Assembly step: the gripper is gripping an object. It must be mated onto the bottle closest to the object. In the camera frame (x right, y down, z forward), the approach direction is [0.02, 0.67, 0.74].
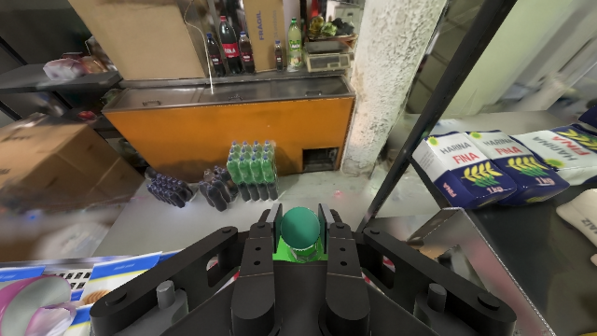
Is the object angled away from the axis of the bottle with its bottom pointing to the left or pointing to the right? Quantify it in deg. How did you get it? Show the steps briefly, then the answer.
Bottom at [300, 229]
10 mm back along its center line: [300, 228]
If it were straight, that would be at [300, 224]
The difference has a component of 0.1 px to the right
At about 1.3 px/mm, that's 0.1 / 1.3 = 0.1 mm
Its top leans asin(0.1 / 10) = 1° that way, so its bottom points to the left
Final answer: 1 degree left
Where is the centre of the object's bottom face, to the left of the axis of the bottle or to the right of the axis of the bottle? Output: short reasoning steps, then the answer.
Bottom at [300, 229], bottle at [304, 242]
Gap along the axis ≈ 21.9 mm
Pushed straight on, it lands at [300, 239]
Its miss has a component of 3.6 px to the left
Scale that way ≈ 1.12 px/mm
Offset = 3.6 / 1.12 = 3.2 mm
Final answer: left
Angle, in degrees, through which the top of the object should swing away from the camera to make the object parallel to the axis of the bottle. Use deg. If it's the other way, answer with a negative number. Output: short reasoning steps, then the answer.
If it were straight, the object would be seen about 24° from end-on
It's seen about 6° from end-on
Its top leans 24 - 6 = 18° nearer to the camera, so its bottom points further from the camera
Final answer: 18
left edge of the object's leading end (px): [280, 229]
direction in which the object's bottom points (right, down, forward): [0.01, 0.43, 0.91]
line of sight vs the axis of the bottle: 20 degrees
